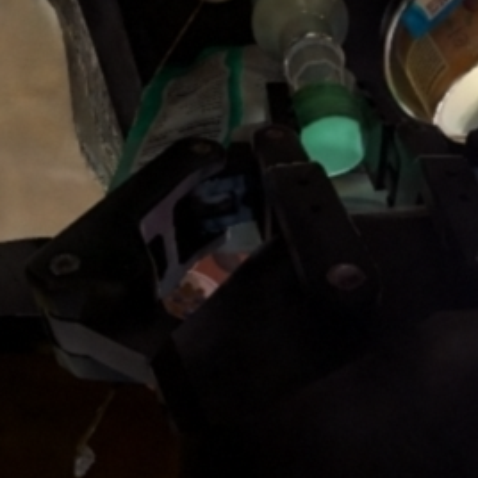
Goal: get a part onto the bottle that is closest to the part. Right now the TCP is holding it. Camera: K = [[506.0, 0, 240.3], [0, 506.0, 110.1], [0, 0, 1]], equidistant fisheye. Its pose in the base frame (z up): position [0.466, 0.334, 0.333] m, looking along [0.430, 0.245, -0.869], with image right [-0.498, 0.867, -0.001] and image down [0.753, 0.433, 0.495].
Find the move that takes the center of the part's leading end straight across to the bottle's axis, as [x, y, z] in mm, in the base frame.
[0.2, 3.7, 0.0]
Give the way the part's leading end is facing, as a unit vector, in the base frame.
[-0.05, -0.07, -1.00]
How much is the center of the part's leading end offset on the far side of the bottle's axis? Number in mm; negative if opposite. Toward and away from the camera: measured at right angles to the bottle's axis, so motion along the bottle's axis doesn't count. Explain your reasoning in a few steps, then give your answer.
Leading end at (320, 112), bottle at (319, 83)
Gap along the axis ≈ 25.5 mm
Pushed straight on, it lands at (311, 78)
Its miss has a component of 6.7 px towards the camera
Scale that way ≈ 2.34 px/mm
Offset = 6.7 / 2.34 = 2.9 mm
=> -2.9
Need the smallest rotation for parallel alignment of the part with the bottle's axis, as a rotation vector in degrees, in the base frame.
[4, -3, 0]
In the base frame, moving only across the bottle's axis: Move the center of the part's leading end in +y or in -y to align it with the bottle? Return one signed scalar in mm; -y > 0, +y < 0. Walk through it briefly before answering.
Move right ≈ 2.3 mm, along [-0.75, 0.67, 0.00]
Move away from the camera ≈ 2.9 mm, along [0.67, 0.75, 0.00]
y: 2.3 × 0.67 + 2.9 × 0.75 = 3.7 mm
=> -3.7
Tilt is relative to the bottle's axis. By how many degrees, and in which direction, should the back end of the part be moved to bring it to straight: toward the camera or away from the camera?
5°, toward the camera
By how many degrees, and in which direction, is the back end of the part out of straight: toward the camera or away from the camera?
5°, away from the camera
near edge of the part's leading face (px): (312, 82)
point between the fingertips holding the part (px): (318, 109)
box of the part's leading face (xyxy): [283, 80, 356, 141]
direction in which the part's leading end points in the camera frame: [-0.03, -0.56, 0.83]
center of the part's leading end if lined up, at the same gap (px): (329, 117)
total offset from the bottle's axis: 3.7 mm
